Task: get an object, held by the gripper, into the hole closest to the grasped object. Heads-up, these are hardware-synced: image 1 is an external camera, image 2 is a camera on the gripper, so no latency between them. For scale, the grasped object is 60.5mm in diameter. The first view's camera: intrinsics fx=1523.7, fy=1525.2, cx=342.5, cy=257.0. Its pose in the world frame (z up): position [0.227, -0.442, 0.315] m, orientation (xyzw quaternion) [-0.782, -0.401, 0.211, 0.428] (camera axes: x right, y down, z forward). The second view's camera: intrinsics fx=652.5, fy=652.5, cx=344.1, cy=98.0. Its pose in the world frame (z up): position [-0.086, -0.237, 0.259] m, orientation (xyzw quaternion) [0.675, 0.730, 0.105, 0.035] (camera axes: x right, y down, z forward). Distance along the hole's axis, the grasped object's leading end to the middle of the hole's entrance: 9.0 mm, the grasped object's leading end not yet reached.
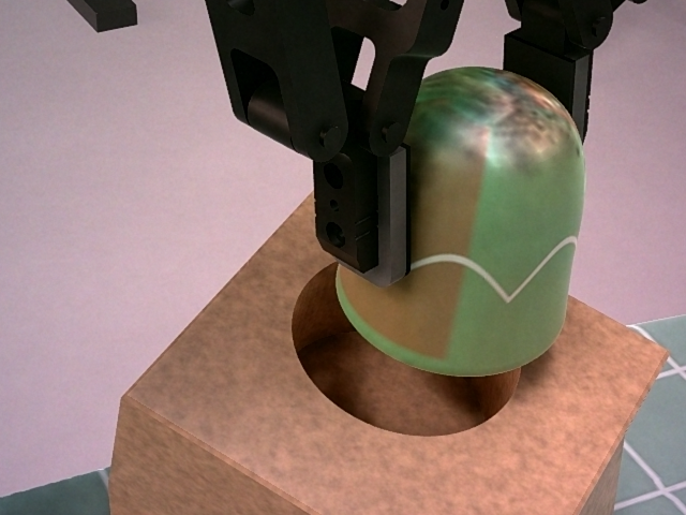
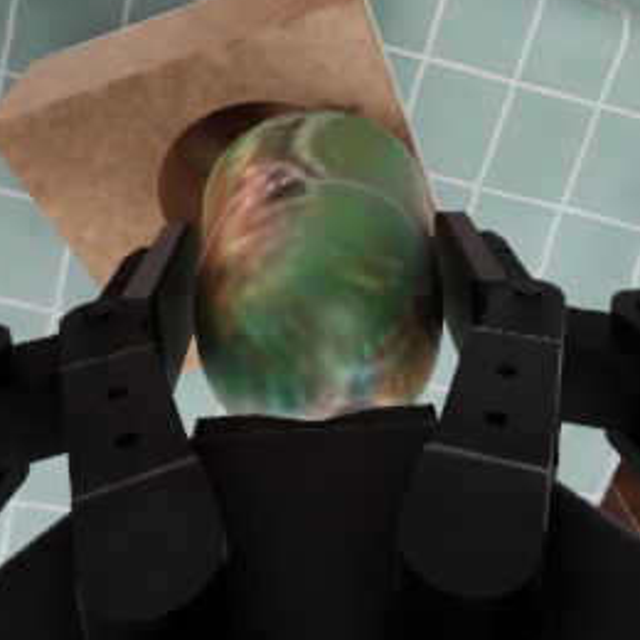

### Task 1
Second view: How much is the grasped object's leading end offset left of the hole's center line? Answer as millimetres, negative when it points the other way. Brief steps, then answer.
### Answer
Leading end at (316, 211), hole at (267, 195)
Gap along the axis ≈ 9.0 mm
Pushed straight in, it lands at (315, 191)
Its miss has a component of 47.9 px right
Scale that way ≈ 3.54 px/mm
Offset = 47.9 / 3.54 = 13.5 mm
Answer: -13.5

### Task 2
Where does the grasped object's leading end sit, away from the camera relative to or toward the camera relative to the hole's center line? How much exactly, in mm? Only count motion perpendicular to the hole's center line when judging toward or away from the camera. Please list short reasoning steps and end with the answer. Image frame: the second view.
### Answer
The second view: leading end at (316, 211), hole at (267, 195)
The first view: leading end at (450, 293), hole at (407, 339)
Let g be the gap along the axis, d the offset away from the second view's camera, and s the offset to the right in the second view
s ≈ 13.6 mm
In the second view it looks 3.6 mm out along the axis: 0.61 g + 0.79 d - 0.05 s = 3.6
In the first view it looks 14.9 mm out along the axis: 0.66 g - 0.43 d + 0.61 s = 14.9
Solving: g = 9.0 mm, d = -1.5 mm
Answer: Toward, 1.5 mm

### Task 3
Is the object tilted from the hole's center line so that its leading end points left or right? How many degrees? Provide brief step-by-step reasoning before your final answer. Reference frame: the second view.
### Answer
Leading end at (316, 211)
50 mm back along its center line: (319, 343)
If it were straight, that would be at (321, 367)
The difference has a component of 3.5 px left
At about 4.92 px/mm, that's 3.5 / 4.92 = 0.7 mm
Its back end leans asin(0.7 / 50) = 1° that way, so its leading end points right
Answer: Right, 1°

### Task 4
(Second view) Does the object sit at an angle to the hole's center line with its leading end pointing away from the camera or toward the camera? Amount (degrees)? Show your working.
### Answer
Leading end at (316, 211)
50 mm back along its center line: (319, 343)
If it were straight, that would be at (321, 367)
The difference has a component of 22.0 px toward the camera
At about 3.35 px/mm, that's 22.0 / 3.35 = 6.6 mm
Its back end leans asin(6.6 / 50) = 8° that way, so its leading end points away from the camera
Answer: Away, 8°

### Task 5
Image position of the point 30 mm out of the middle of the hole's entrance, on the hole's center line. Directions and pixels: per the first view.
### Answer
(434, 263)

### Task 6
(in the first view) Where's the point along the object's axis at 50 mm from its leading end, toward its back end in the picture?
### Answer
(481, 142)

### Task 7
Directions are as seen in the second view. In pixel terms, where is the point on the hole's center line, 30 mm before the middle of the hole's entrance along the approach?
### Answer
(262, 271)

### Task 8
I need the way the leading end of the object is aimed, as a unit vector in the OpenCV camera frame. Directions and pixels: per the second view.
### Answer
[-0.05, -0.37, 0.93]

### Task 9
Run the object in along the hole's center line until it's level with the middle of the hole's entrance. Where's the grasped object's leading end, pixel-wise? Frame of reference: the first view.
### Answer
(442, 315)

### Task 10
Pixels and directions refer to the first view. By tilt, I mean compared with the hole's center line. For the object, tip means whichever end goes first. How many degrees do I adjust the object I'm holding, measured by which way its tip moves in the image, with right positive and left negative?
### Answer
-7°

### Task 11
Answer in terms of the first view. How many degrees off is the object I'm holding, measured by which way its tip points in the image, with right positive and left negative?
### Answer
7°
